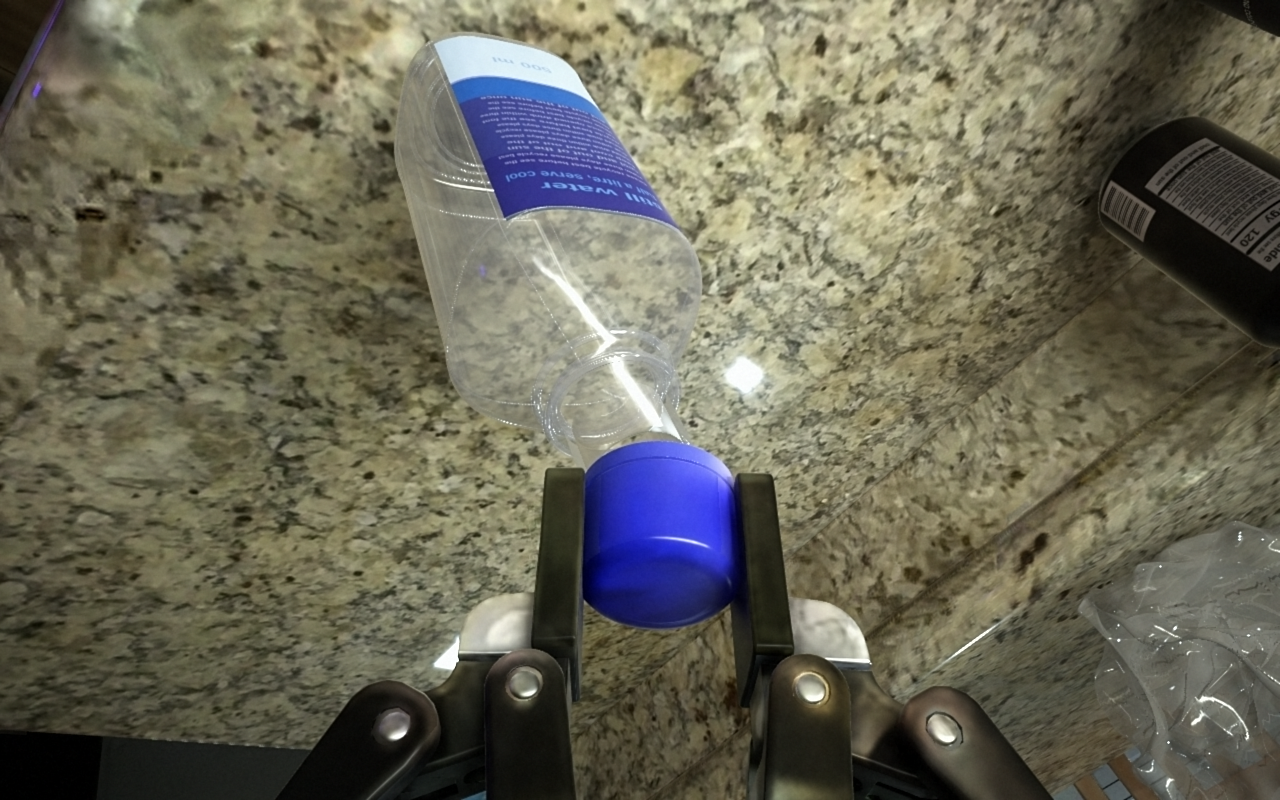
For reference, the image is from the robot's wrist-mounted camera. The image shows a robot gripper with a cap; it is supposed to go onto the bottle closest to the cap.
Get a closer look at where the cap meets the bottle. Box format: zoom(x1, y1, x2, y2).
zoom(440, 310, 740, 610)
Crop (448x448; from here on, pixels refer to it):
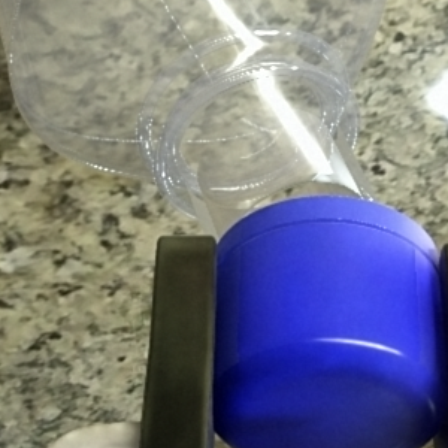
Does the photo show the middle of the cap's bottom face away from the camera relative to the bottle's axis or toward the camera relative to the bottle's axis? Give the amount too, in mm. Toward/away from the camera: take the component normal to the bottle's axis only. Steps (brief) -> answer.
Leading end at (325, 271), bottle at (298, 236)
Gap along the axis ≈ 12.7 mm
Pushed straight on, it lands at (295, 204)
Its miss has a component of 30.5 px toward the camera
Scale that way ≈ 4.44 px/mm
Offset = 30.5 / 4.44 = 6.9 mm
Answer: toward, 6.9 mm
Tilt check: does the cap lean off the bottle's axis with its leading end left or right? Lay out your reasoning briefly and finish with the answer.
Leading end at (325, 271)
20 mm back along its center line: (326, 400)
If it were straight, that would be at (379, 391)
The difference has a component of 51.6 px left
At about 8.19 px/mm, that's 51.6 / 8.19 = 6.3 mm
Its back end leans asin(6.3 / 20) = 18° that way, so its leading end points right
Answer: right
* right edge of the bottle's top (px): (378, 200)
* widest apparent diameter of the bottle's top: 175 px
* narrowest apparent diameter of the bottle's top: 108 px
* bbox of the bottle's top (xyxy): [216, 173, 379, 295]
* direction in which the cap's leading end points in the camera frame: [0.01, -0.71, 0.71]
